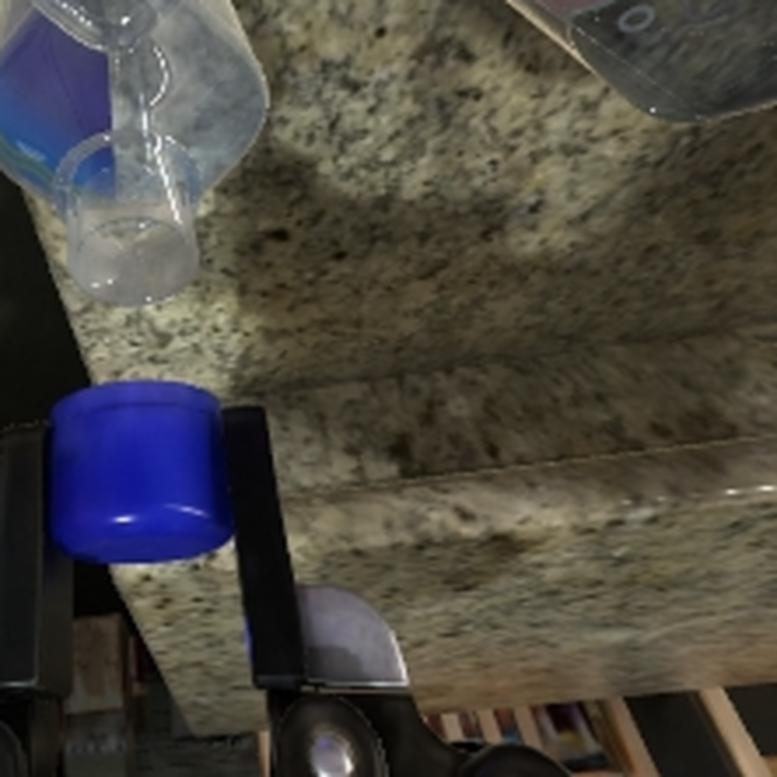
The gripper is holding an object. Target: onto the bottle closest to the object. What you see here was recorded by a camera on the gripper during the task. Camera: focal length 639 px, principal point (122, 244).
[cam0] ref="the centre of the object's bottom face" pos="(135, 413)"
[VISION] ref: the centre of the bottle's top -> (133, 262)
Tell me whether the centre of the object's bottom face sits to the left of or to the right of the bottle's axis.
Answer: Left
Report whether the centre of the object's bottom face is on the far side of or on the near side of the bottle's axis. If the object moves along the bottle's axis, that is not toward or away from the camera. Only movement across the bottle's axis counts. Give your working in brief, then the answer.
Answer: Leading end at (135, 413), bottle at (133, 262)
Gap along the axis ≈ 24.0 mm
Pushed straight on, it lands at (128, 311)
Its miss has a component of 48.8 px to the far side
Scale that way ≈ 3.48 px/mm
Offset = 48.8 / 3.48 = 14.0 mm
Answer: Far side
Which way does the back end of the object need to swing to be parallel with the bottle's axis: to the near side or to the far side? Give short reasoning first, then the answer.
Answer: If it were straight, the object would be seen about 58° from end-on
It's seen about 69° from end-on
Its back end leans 69 - 58 = 11° to the far side, so its leading end points to the near side
Answer: Near side
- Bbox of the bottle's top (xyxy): [67, 212, 198, 306]
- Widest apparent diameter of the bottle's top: 132 px
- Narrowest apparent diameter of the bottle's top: 94 px
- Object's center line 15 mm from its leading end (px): (140, 502)
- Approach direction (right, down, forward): [-0.05, -0.68, 0.73]
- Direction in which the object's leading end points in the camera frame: [-0.04, -0.81, 0.58]
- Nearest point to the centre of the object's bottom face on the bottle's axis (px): (142, 365)
